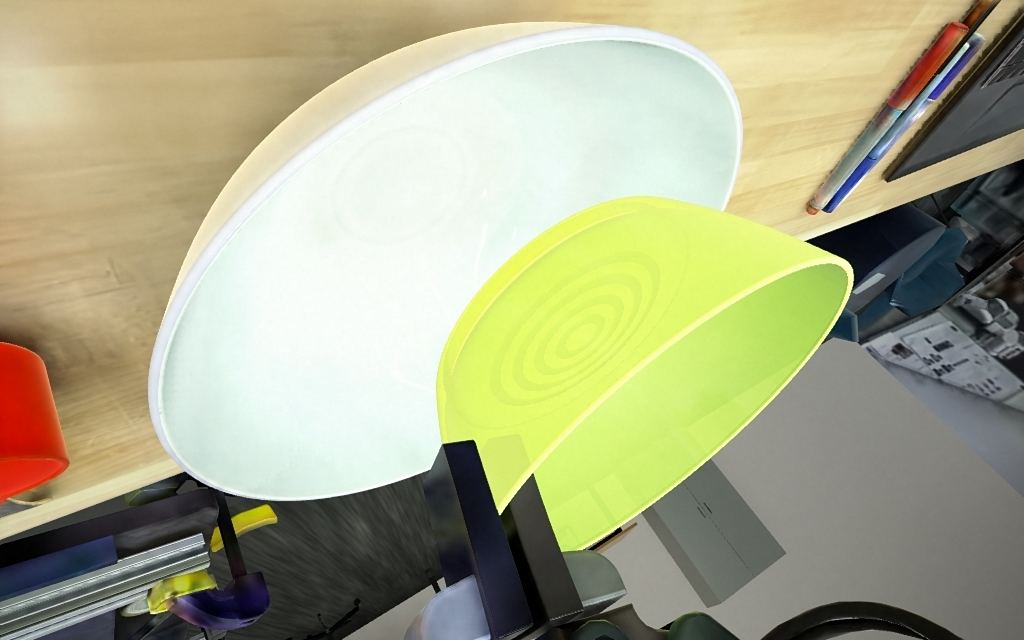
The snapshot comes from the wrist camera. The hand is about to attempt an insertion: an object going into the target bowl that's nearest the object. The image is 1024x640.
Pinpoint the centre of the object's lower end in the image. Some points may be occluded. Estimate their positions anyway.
(565, 320)
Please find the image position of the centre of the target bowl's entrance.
(499, 329)
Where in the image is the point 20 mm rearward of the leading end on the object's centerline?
(606, 366)
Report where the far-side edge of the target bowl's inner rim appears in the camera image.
(559, 396)
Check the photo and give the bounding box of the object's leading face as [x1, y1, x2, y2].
[435, 194, 678, 417]
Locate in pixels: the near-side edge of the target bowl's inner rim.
(331, 141)
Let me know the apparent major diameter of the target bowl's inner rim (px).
647 px
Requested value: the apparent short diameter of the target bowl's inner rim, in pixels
335 px
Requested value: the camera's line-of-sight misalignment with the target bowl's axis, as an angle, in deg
63 deg
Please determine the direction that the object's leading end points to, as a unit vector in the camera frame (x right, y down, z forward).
[-0.53, -0.66, 0.53]
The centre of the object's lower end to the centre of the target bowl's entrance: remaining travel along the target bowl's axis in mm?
6 mm
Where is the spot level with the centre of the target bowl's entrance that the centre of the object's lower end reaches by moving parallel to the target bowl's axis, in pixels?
(554, 305)
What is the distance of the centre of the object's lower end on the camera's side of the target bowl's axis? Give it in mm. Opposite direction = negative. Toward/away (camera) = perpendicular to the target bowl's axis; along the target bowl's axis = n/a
-9
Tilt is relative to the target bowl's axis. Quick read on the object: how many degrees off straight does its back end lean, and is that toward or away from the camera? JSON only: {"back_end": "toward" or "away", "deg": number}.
{"back_end": "toward", "deg": 5}
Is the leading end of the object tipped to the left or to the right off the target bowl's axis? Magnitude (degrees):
left, 3 deg
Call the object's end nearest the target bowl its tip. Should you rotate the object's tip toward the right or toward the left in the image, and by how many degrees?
Toward the right, 3°
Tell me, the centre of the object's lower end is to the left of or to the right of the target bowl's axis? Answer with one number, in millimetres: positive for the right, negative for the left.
18
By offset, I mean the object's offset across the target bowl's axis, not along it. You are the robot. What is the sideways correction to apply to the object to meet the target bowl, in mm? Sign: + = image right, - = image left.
-18 mm
